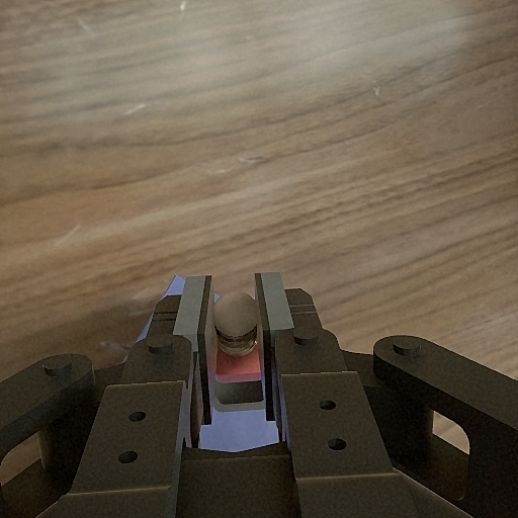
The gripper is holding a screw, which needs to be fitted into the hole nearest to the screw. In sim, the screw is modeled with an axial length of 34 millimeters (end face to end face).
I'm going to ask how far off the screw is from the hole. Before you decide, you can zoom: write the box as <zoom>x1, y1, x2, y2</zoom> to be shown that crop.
<zoom>160, 300, 320, 460</zoom>
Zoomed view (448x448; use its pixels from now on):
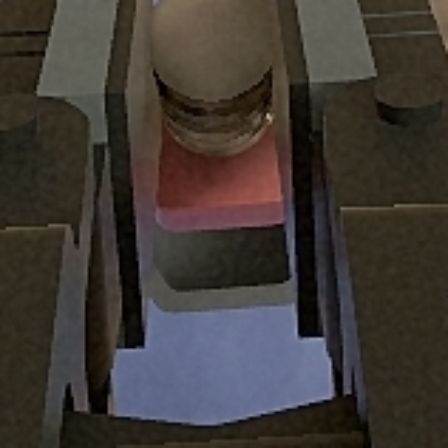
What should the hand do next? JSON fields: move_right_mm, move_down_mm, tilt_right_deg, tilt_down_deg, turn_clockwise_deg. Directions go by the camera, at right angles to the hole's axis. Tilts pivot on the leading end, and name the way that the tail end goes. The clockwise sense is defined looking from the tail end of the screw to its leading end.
{"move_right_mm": -0.1, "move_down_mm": 1.9, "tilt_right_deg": -1, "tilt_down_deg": -1, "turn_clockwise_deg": 0}
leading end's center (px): [219, 129]
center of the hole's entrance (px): [224, 189]
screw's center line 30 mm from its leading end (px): [212, 45]
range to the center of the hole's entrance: 20.2 cm
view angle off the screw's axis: 15°
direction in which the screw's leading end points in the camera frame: [-0.01, 0.40, 0.92]
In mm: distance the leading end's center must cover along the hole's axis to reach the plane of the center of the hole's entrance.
Hard to tell from nearly end-on: roughly 3 to 24 mm. A look from the side would settle it.
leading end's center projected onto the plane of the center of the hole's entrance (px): [224, 173]
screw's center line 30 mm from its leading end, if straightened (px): [209, 41]
